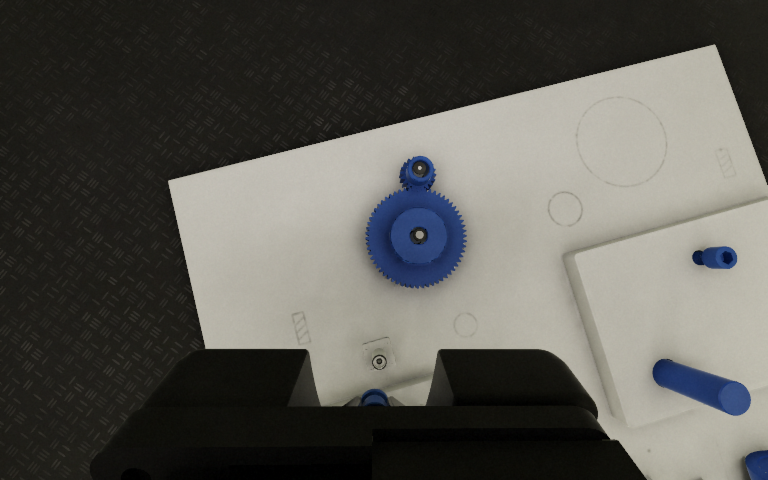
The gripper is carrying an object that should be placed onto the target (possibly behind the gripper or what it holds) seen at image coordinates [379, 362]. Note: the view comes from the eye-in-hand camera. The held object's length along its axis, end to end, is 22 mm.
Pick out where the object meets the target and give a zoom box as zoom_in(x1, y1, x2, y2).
zoom_in(310, 330, 410, 430)
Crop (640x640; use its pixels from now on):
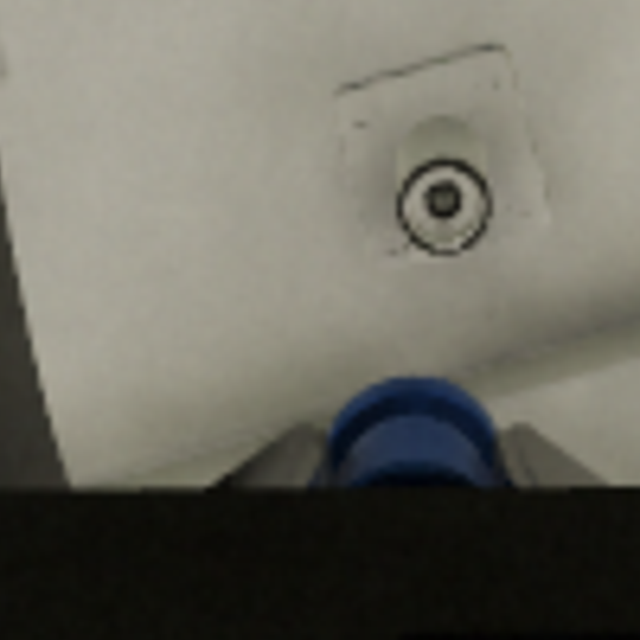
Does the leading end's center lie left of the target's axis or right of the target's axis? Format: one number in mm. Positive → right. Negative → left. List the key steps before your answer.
Leading end at [412, 471], target at [444, 207]
Gap along the axis ≈ 21.9 mm
Pushed straight on, it lands at [411, 362]
Its miss has a component of 37.6 px left
Scale that way ≈ 11.34 px/mm
Offset = 37.6 / 11.34 = 3.3 mm
Answer: -3.3
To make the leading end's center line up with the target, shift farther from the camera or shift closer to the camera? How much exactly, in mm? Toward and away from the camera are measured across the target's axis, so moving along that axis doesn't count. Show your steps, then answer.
Leading end at [412, 471], target at [444, 207]
Gap along the axis ≈ 21.9 mm
Pushed straight on, it lands at [411, 362]
Its miss has a component of 152.8 px farther from the camera
Scale that way ≈ 11.69 px/mm
Offset = 152.8 / 11.69 = 13.1 mm
Answer: closer, 13.1 mm
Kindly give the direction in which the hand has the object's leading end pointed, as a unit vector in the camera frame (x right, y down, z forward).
[-0.03, 0.10, 0.99]
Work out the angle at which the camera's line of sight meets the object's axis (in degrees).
22°
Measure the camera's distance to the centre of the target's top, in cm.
19.1 cm
